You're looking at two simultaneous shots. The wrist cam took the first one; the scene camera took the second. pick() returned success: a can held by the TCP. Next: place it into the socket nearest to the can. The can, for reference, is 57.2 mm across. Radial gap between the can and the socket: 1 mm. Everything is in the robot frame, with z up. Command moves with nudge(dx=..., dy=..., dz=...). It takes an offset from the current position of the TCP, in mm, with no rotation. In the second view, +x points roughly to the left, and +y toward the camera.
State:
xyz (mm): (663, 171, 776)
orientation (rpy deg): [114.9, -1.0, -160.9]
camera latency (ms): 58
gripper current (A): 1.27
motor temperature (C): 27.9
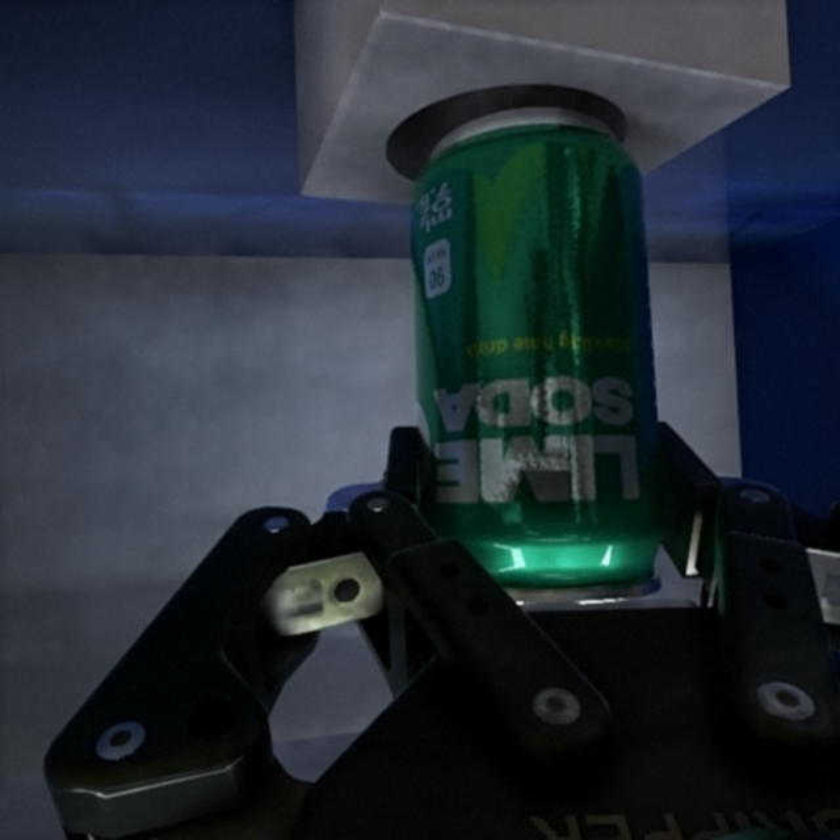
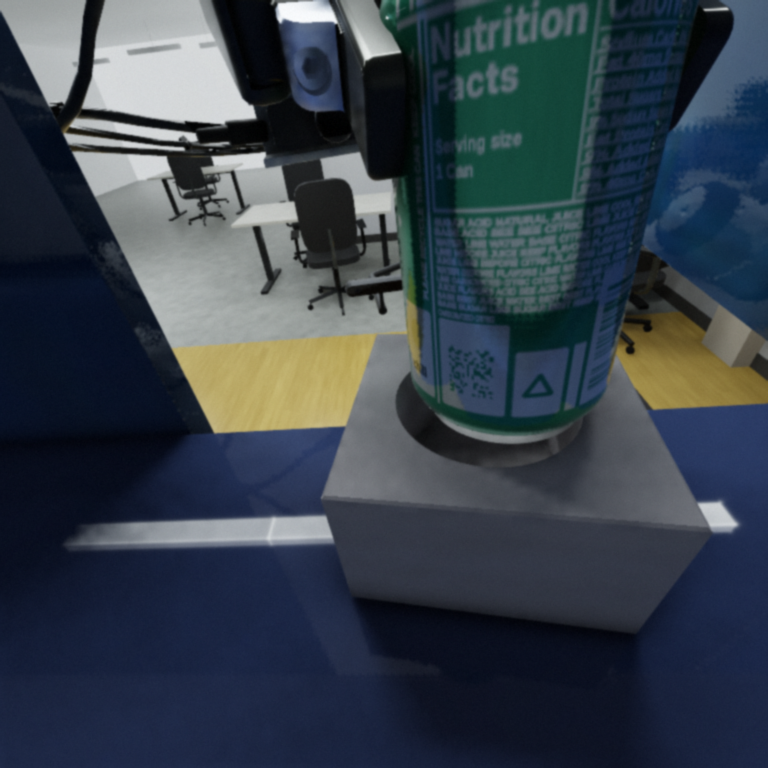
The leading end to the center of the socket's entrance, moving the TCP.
nudge(dx=5, dy=-1, dz=-2)
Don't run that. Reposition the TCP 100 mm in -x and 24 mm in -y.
nudge(dx=-100, dy=-24, dz=0)
